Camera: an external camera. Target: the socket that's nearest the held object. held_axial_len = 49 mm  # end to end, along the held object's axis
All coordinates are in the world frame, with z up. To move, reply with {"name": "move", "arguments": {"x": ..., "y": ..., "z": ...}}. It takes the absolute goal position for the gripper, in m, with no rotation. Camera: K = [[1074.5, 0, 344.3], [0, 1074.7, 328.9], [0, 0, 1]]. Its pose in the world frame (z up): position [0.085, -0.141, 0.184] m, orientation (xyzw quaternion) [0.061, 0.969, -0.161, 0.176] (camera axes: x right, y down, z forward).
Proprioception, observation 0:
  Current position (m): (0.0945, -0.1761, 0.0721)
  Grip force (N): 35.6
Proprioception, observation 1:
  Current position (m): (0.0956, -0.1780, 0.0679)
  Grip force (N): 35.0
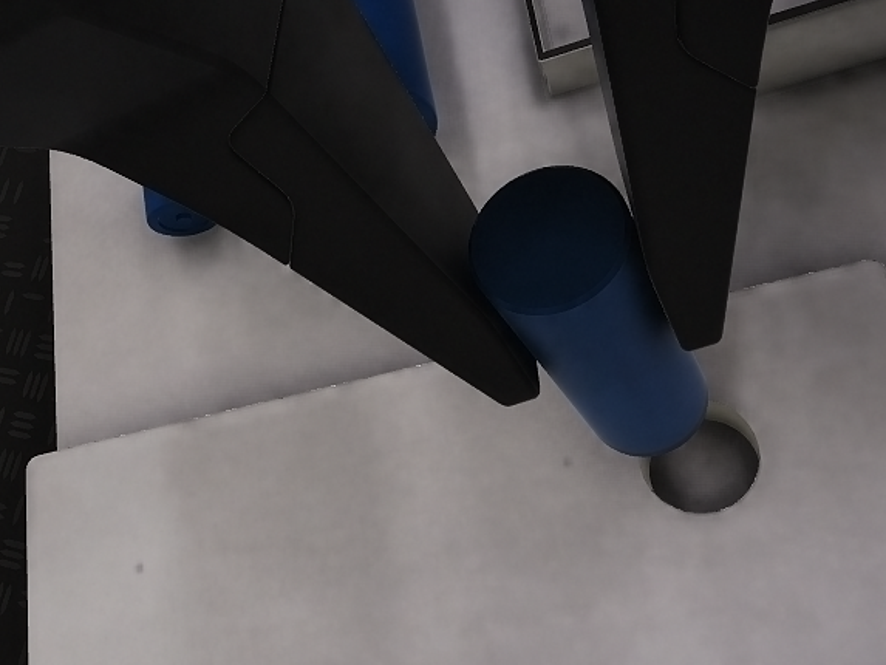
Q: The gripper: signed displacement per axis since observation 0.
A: (0.0011, -0.0019, -0.0042)

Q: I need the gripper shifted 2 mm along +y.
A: {"name": "move", "arguments": {"x": 0.0956, "y": -0.1760, "z": 0.0679}}

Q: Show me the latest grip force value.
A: 35.0 N
